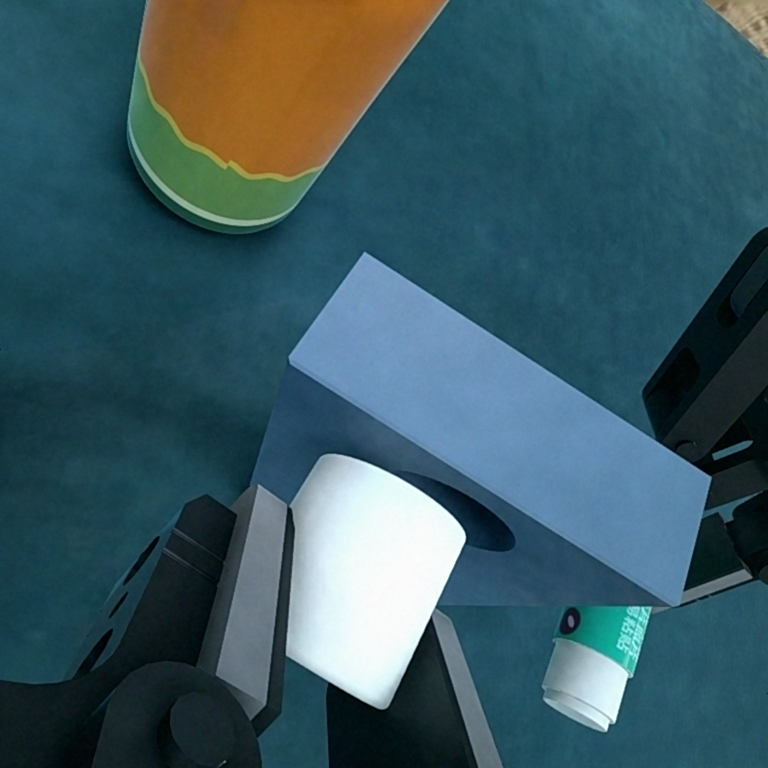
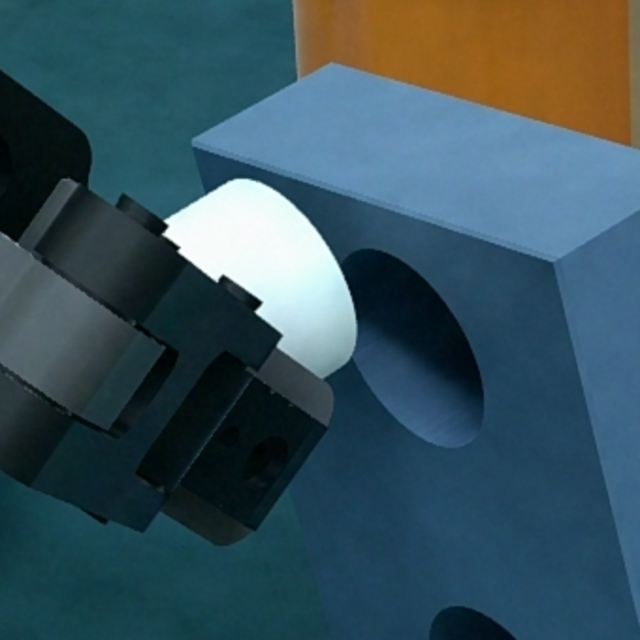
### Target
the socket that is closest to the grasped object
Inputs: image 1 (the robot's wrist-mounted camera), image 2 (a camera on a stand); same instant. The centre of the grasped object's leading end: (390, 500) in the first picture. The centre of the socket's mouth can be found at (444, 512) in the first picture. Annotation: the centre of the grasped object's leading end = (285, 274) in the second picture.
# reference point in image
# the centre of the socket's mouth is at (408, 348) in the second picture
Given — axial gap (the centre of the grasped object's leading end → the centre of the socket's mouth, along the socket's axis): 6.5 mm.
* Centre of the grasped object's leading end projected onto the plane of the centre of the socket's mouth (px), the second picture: (327, 249)

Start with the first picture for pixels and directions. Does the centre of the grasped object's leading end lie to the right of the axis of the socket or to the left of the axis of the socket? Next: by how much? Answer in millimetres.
9 mm left

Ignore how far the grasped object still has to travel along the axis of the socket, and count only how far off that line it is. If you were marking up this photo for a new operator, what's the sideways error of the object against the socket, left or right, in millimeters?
Left, 9 mm
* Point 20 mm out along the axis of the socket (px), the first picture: (392, 621)
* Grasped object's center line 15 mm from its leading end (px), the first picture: (340, 592)

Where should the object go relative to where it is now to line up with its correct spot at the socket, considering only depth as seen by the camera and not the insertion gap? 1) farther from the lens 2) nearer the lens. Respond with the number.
1

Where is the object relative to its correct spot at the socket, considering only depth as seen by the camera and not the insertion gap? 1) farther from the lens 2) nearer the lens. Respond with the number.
2
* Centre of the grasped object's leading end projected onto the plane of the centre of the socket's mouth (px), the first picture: (409, 464)
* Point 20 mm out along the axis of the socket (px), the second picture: (277, 428)

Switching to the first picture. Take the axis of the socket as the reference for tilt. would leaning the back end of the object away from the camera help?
no

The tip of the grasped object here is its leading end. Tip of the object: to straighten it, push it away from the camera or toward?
Away

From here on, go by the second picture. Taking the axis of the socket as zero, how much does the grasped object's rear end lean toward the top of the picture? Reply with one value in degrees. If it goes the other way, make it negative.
-1

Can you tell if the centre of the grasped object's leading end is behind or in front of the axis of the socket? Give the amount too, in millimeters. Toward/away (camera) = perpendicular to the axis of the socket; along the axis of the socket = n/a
4 mm behind

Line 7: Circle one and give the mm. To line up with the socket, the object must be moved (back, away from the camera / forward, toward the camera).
Forward, toward the camera, 4 mm
